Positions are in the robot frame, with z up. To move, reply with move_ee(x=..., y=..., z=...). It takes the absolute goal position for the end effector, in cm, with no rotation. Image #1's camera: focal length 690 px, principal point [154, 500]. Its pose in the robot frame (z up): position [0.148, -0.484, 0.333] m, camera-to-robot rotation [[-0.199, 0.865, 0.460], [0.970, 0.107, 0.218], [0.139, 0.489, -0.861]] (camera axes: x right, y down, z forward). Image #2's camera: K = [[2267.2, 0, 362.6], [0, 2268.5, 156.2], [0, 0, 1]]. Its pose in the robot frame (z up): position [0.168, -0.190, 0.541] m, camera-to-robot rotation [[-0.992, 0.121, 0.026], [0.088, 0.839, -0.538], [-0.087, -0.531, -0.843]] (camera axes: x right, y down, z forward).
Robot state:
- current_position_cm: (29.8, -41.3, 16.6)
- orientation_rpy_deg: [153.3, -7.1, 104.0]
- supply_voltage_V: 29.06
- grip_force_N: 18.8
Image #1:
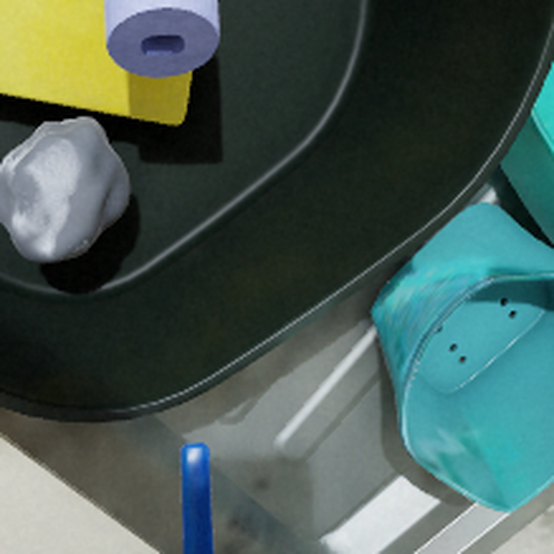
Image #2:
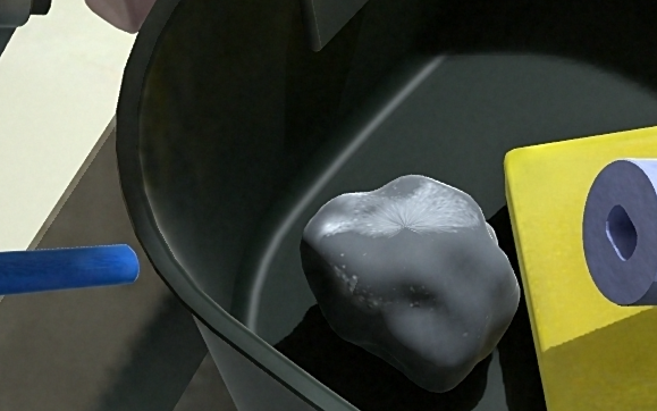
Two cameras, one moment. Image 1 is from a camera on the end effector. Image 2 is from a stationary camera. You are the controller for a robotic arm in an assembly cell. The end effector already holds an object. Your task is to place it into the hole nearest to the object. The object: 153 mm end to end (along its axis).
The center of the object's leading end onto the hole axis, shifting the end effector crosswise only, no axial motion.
move_ee(x=29.8, y=-41.8, z=16.8)

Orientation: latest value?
[153.3, -7.1, 104.0]
